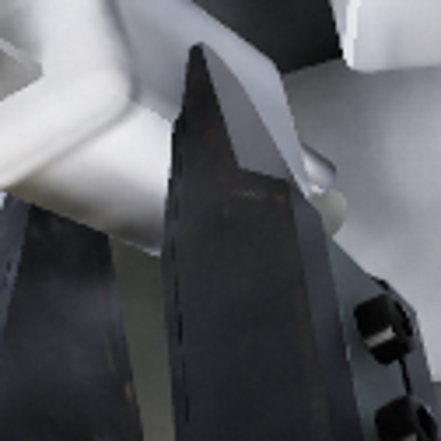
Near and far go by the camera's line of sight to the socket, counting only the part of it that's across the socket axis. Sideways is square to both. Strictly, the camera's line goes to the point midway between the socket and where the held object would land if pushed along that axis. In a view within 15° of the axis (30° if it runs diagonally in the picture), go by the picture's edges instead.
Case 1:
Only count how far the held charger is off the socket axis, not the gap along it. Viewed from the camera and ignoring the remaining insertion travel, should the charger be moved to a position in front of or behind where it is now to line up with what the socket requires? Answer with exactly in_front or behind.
in_front
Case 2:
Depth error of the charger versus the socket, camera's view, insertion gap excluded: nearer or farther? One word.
farther
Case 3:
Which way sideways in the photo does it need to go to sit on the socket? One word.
left
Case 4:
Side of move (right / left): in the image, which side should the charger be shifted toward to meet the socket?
Left
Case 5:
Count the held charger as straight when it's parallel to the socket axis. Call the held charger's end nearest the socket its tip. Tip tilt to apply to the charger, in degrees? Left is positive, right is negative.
+13°
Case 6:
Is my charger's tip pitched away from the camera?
Yes.
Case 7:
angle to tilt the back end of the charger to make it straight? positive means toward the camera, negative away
-21°
